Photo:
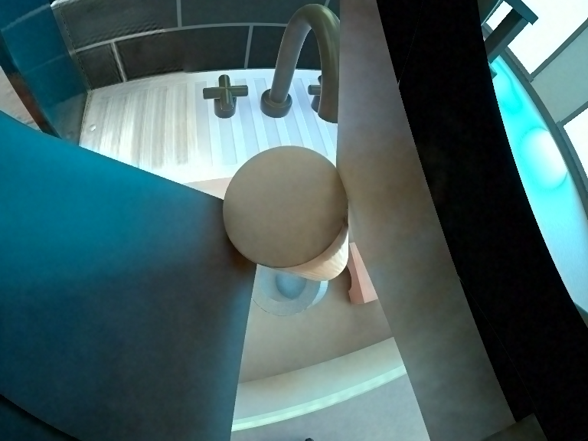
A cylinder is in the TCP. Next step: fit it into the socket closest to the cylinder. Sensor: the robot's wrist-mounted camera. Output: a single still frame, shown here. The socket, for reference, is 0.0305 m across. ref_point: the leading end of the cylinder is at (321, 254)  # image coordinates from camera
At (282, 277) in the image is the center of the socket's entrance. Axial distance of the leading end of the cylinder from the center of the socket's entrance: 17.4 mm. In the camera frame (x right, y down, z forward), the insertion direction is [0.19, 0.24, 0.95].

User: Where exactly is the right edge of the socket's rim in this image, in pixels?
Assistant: (307, 277)

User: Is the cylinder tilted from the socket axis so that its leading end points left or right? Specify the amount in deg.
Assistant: 0.2° right

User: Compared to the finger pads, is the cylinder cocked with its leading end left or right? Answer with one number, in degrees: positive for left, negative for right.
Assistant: 0.7

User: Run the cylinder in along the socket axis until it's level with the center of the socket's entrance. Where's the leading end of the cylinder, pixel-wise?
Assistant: (323, 257)

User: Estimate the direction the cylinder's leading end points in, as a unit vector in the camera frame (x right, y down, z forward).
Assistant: [0.20, 0.25, 0.95]

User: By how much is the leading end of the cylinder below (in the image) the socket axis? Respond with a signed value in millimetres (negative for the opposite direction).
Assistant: -11.9

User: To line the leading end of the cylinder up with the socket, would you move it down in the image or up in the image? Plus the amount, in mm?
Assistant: 11.9 mm down

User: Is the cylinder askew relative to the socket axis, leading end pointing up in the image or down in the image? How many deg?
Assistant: 0.5° down

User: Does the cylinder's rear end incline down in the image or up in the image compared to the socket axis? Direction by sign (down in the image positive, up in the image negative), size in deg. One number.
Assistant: -0.5

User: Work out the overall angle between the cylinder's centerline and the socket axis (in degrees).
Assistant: 0.6
